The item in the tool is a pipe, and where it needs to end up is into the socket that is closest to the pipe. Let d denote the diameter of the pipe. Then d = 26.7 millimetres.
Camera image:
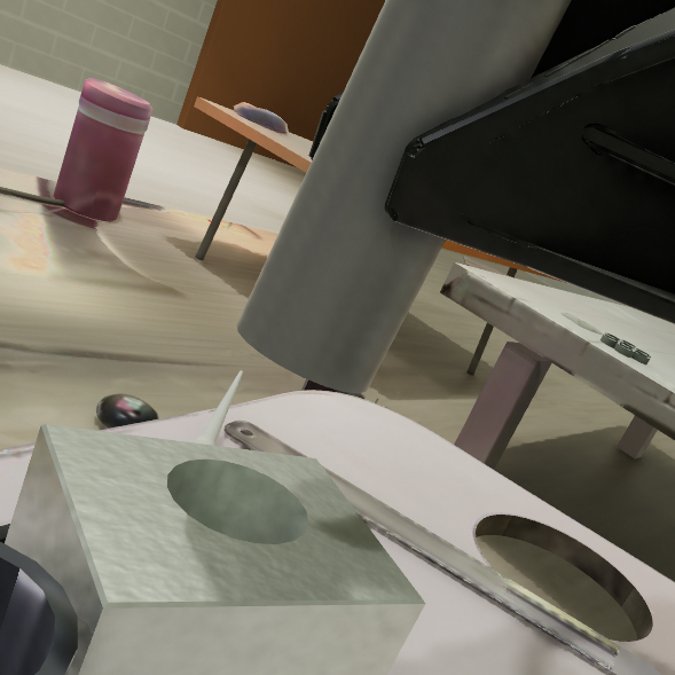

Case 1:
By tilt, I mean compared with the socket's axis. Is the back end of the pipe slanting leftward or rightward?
It slants rightward.

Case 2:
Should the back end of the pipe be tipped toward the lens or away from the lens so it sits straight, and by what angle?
Toward the lens, 3°

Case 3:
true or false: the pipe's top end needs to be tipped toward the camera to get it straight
true

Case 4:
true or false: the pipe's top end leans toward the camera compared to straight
false

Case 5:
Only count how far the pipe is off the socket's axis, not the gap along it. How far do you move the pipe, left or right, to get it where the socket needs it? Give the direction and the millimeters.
1 mm left

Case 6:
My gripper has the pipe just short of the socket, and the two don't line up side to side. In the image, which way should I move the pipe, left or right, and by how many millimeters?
Left, 1 mm

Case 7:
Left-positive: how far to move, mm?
1 mm
